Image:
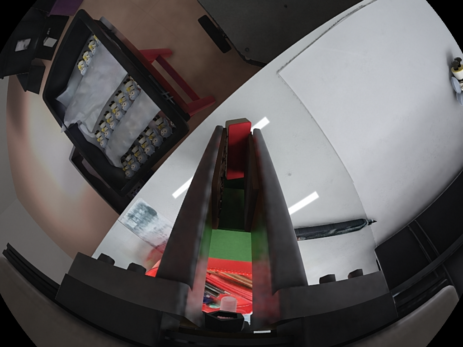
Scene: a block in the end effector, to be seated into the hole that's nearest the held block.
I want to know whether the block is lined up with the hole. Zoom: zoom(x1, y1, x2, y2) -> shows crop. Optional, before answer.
zoom(160, 100, 260, 200)
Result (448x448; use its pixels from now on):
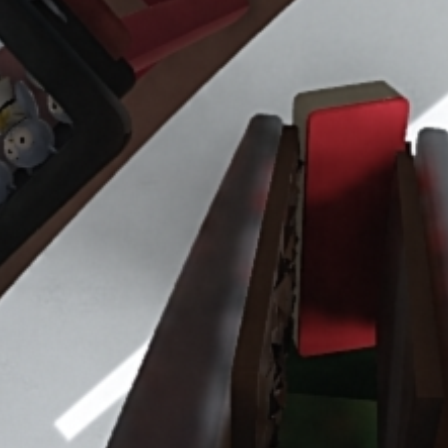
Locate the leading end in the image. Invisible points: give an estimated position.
(331, 335)
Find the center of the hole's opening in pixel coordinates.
(330, 367)
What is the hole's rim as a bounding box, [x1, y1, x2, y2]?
[265, 337, 388, 401]
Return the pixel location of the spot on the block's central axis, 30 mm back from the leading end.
(345, 122)
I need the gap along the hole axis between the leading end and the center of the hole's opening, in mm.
5.1 mm
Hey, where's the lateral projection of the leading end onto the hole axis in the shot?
(332, 336)
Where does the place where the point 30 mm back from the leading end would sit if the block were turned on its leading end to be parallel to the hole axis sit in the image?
(344, 121)
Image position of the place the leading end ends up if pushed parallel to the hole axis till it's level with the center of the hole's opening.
(329, 367)
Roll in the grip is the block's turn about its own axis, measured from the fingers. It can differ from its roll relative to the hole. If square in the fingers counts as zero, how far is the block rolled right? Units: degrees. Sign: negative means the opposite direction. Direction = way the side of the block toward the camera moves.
15.0
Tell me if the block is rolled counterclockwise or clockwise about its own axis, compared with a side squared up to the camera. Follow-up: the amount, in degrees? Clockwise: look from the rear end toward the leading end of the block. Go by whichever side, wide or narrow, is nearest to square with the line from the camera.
counterclockwise, 15.6°
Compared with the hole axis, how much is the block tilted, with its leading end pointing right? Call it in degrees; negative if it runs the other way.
-0.1
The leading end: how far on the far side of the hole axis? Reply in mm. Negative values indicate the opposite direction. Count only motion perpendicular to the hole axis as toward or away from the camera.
0.2
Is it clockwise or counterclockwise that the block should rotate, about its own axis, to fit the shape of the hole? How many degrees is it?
clockwise, 18.6°
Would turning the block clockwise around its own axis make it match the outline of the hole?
yes
